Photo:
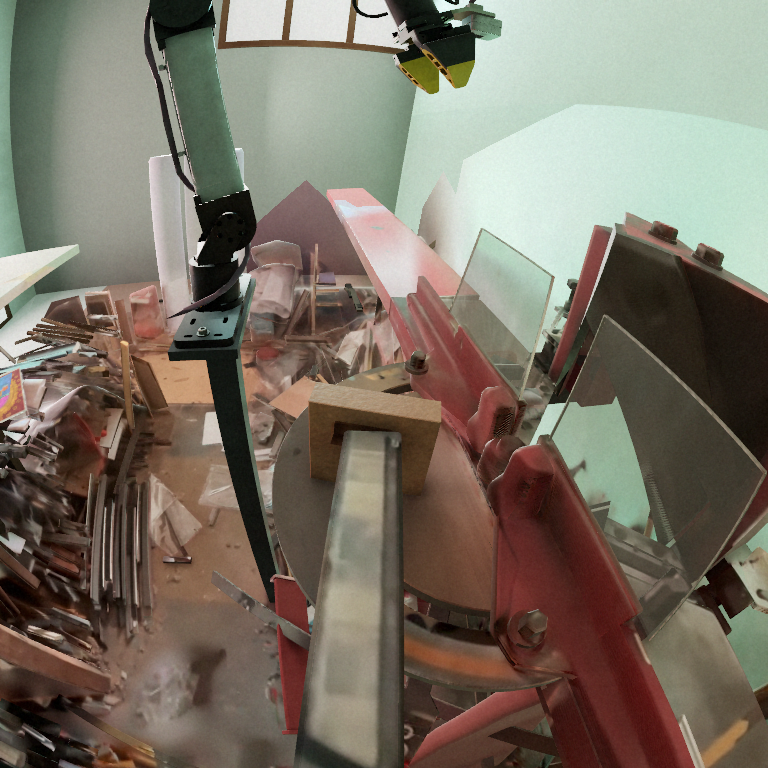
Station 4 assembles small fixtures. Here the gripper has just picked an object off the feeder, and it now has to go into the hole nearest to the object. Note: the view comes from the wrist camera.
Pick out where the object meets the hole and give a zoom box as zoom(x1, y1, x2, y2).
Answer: zoom(240, 340, 480, 580)
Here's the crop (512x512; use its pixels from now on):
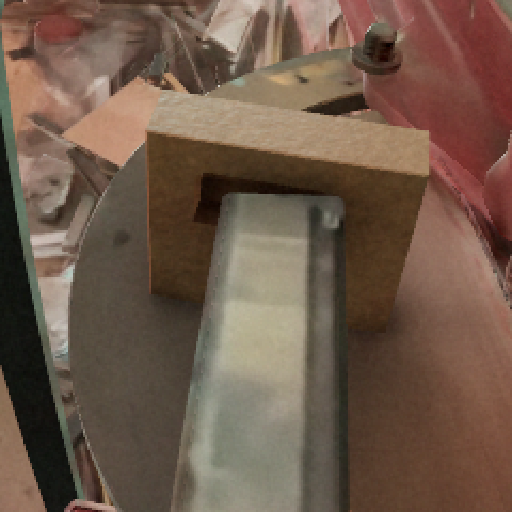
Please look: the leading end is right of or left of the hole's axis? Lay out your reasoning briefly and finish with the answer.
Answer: Leading end at [281, 216], hole at [260, 208]
Gap along the axis ≈ 5.4 mm
Pushed straight in, it lands at [283, 203]
Its miss has a component of 22.0 px right
Scale that way ≈ 3.33 px/mm
Offset = 22.0 / 3.33 = 6.6 mm
=> right
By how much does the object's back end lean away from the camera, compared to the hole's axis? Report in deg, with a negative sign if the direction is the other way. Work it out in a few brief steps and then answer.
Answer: Leading end at [281, 216]
50 mm back along its center line: [285, 343]
If it were straight, that would be at [254, 350]
The difference has a component of 10.9 px towards the camera
At about 2.35 px/mm, that's 10.9 / 2.35 = 4.6 mm
Its back end leans asin(4.6 / 50) = 5° that way, so its leading end points away from the camera
=> -5
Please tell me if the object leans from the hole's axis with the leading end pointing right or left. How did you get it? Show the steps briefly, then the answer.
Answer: Leading end at [281, 216]
50 mm back along its center line: [285, 343]
If it were straight, that would be at [254, 350]
The difference has a component of 28.4 px right
At about 4.0 px/mm, that's 28.4 / 4.0 = 7.1 mm
Its back end leans asin(7.1 / 50) = 8° that way, so its leading end points left
=> left
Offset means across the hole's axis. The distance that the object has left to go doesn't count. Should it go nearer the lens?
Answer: No
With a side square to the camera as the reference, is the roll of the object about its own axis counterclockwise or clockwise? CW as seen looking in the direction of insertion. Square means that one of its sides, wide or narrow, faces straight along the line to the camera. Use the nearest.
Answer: clockwise
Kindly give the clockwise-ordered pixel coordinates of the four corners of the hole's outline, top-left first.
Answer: [193, 170], [332, 193], [323, 243], [192, 221]
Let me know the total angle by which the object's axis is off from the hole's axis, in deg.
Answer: 10°
